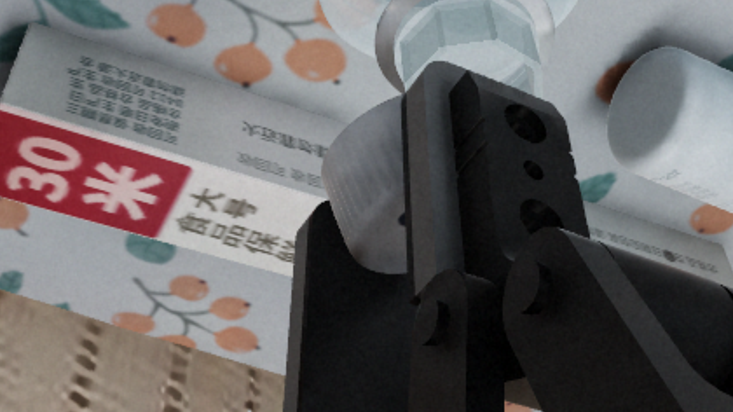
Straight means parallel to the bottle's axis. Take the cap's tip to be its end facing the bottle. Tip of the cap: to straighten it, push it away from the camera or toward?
Away
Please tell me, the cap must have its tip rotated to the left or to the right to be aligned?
To the right.
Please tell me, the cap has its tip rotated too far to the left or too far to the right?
Too far to the left.
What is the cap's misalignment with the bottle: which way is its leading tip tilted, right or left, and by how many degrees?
Left, 16 degrees
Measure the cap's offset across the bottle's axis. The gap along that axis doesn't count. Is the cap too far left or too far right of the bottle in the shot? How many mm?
Left, 12.0 mm
